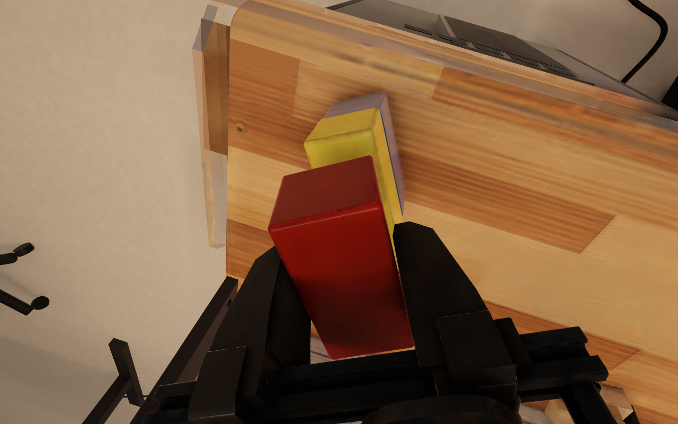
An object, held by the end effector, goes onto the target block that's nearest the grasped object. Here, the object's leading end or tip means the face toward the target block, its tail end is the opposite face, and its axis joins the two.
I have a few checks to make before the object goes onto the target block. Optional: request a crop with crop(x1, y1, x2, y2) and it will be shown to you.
crop(180, 30, 500, 350)
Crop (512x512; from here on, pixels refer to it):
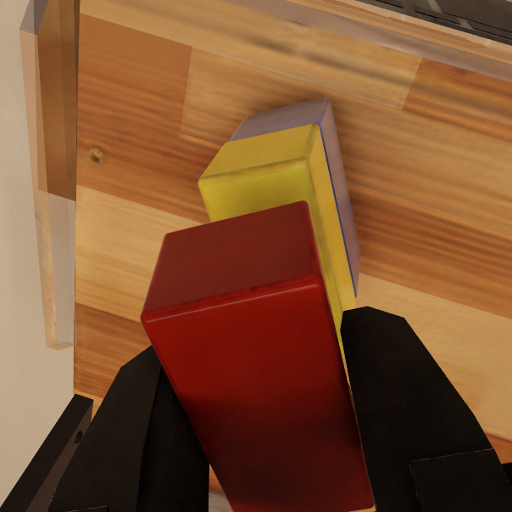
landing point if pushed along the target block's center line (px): (285, 276)
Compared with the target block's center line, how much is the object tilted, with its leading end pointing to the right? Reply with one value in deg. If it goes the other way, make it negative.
-11.2
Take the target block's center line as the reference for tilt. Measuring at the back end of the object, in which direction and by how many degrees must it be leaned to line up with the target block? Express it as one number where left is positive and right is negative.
+11.2°
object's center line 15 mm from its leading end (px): (271, 375)
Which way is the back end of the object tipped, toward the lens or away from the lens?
Toward the lens
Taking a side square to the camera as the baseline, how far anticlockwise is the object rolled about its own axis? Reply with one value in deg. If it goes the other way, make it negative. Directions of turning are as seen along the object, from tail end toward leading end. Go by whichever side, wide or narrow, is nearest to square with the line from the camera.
+12.2
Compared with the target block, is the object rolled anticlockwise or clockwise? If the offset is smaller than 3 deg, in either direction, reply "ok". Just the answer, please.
ok
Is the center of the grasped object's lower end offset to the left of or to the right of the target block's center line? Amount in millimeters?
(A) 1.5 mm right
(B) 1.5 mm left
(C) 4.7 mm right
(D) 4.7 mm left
A
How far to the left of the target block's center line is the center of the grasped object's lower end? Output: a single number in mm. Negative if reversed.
-1.5
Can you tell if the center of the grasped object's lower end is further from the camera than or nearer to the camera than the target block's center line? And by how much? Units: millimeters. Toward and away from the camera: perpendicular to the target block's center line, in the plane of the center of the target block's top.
nearer, 0.5 mm
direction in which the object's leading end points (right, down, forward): [0.00, -0.56, 0.83]
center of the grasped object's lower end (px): (270, 330)
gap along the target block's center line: 22.7 mm
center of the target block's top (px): (279, 276)
